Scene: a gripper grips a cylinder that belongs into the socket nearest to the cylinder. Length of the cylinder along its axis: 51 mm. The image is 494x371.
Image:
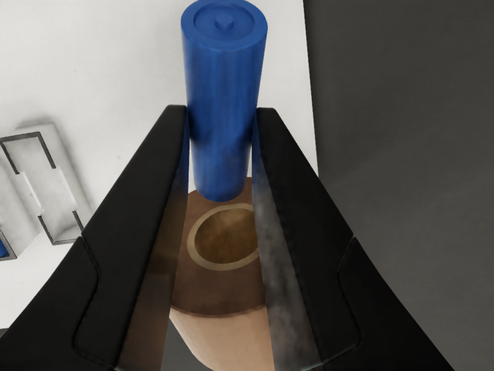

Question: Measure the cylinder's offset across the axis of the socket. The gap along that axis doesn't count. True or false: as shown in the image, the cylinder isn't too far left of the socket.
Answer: True
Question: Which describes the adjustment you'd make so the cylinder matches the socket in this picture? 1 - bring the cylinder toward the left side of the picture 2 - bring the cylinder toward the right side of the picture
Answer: 1
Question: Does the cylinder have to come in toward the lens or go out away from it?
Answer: in
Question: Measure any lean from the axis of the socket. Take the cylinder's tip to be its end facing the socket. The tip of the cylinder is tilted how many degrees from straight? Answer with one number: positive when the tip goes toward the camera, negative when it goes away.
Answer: -21.3°
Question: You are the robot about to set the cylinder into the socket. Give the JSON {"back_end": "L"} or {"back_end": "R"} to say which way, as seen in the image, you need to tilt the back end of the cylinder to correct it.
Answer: {"back_end": "L"}
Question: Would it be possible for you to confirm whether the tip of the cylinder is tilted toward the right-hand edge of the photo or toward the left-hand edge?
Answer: It is tilted toward the left-hand edge.
